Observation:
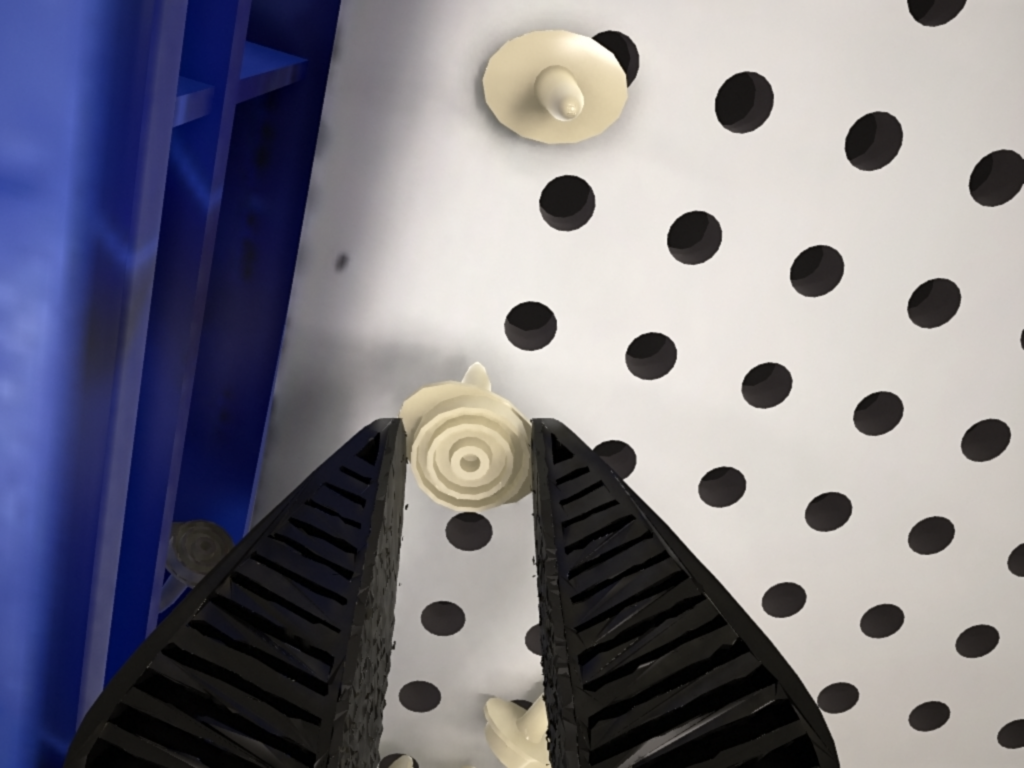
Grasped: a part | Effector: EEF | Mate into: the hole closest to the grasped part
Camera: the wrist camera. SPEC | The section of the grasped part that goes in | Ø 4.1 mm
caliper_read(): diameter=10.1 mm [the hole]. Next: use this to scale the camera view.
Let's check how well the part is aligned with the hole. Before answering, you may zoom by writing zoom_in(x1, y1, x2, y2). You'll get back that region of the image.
zoom_in(320, 200, 590, 470)
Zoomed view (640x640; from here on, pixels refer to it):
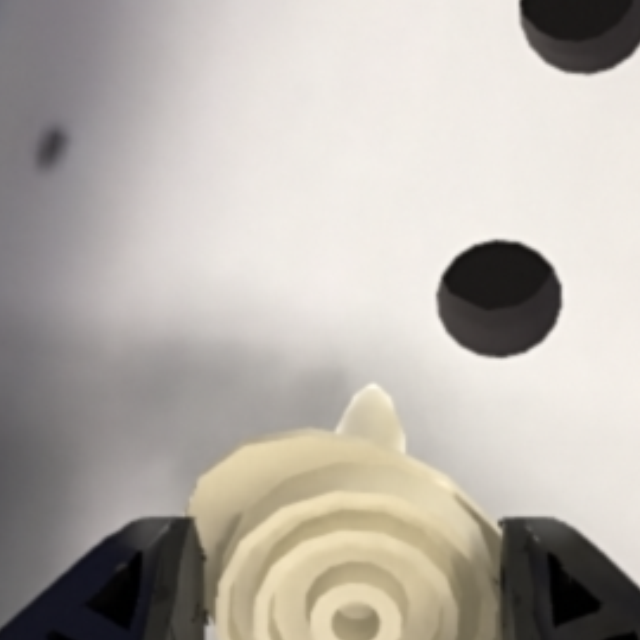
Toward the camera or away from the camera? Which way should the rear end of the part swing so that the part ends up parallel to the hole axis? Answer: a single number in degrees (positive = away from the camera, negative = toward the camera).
1
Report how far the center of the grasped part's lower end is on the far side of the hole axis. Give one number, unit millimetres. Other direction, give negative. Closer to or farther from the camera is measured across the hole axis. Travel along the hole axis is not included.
3
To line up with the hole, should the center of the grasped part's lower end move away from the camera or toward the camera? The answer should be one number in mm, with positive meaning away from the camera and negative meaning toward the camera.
-3
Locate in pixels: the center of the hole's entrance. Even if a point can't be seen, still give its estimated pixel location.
[499, 299]
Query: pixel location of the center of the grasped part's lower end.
[373, 382]
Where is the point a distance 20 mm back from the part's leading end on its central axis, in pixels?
[365, 491]
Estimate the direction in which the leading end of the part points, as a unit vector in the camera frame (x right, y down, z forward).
[-0.01, -0.40, 0.92]
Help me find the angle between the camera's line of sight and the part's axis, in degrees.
22
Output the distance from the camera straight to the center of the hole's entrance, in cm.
15.9 cm
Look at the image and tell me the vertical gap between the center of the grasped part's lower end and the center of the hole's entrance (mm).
9
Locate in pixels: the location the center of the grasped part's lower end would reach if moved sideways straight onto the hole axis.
[504, 340]
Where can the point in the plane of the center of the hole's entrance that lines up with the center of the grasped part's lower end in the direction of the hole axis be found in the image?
[375, 339]
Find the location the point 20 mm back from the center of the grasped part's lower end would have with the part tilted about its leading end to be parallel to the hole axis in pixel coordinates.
[367, 497]
